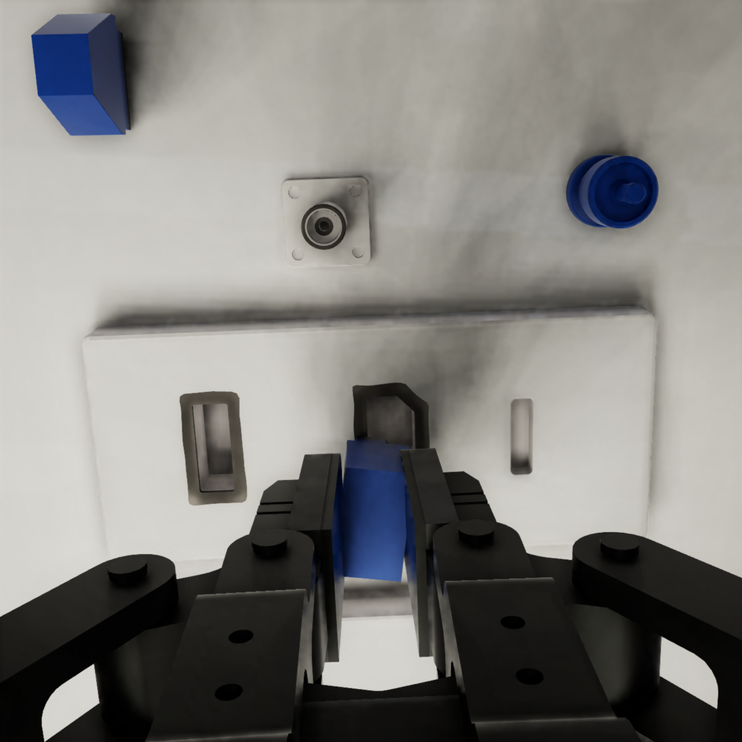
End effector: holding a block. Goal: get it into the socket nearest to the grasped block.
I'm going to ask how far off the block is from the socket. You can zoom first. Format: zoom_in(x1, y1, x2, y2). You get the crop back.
zoom_in(250, 320, 490, 560)
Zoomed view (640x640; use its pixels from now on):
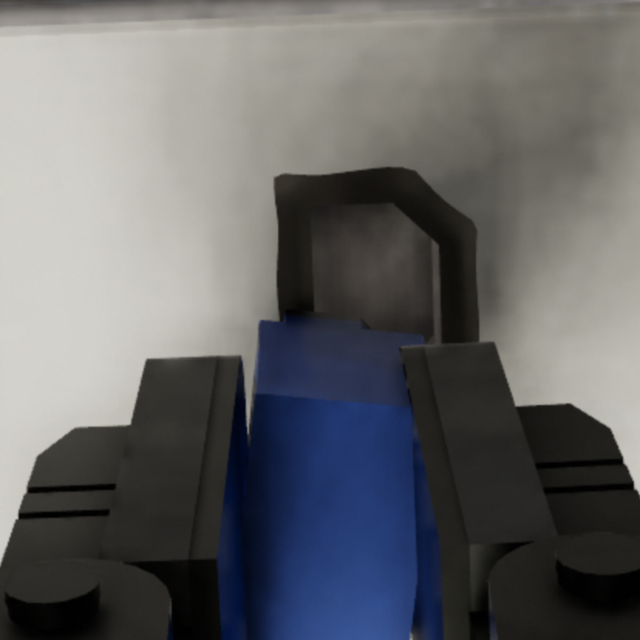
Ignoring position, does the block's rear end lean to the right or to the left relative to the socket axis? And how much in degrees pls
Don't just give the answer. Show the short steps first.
Leading end at (325, 412)
20 mm back along its center line: (329, 511)
If it were straight, that would be at (330, 516)
The difference has a component of 0.7 px to the left
At about 14.36 px/mm, that's 0.7 / 14.36 = 0.0 mm
Its rear end leans asin(0.0 / 20) = 0° that way
So: 0 degrees
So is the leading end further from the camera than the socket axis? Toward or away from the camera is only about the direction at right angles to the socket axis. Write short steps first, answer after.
Leading end at (325, 412), socket at (377, 319)
Gap along the axis ≈ 0.7 mm
Pushed straight in, it lands at (325, 409)
Its miss has a component of 86.0 px further from the camera
Scale that way ≈ 12.05 px/mm
Offset = 86.0 / 12.05 = 7.1 mm
So: yes
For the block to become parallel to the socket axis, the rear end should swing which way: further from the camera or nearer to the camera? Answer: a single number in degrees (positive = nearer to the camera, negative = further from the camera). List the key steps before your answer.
Leading end at (325, 412)
20 mm back along its center line: (329, 511)
If it were straight, that would be at (330, 516)
The difference has a component of 4.4 px nearer to the camera
At about 13.37 px/mm, that's 4.4 / 13.37 = 0.3 mm
Its rear end leans asin(0.3 / 20) = 1° that way, so its leading end points further from the camera
So: -1
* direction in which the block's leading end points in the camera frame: [-0.01, -0.22, 0.98]
